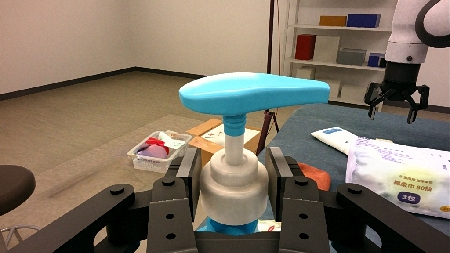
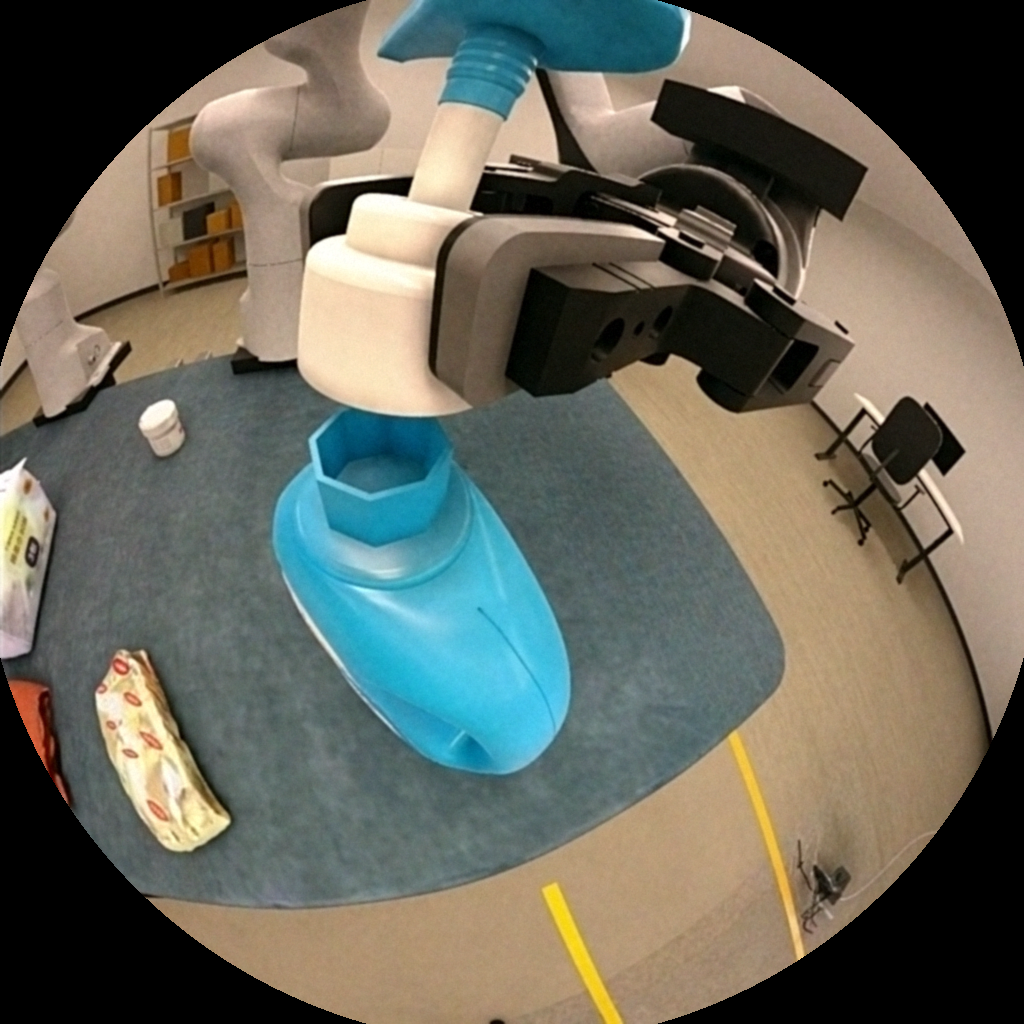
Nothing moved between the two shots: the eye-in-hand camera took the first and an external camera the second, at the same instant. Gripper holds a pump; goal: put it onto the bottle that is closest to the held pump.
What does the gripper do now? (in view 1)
Swing the pump's back end 7° away from the camera, pivoting on its lower end. Move the pump 4 mm away from the camera. Then slide it straight on.
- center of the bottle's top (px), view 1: (232, 221)
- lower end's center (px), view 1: (234, 200)
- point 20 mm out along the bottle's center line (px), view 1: (233, 191)
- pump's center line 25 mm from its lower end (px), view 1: (234, 162)
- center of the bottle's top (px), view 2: (379, 442)
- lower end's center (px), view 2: (399, 357)
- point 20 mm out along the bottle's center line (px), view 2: (378, 353)
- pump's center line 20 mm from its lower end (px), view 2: (425, 247)
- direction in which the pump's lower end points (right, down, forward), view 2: [-0.33, 0.64, 0.70]
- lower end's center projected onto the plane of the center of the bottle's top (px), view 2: (396, 433)
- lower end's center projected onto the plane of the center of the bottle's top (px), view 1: (233, 226)
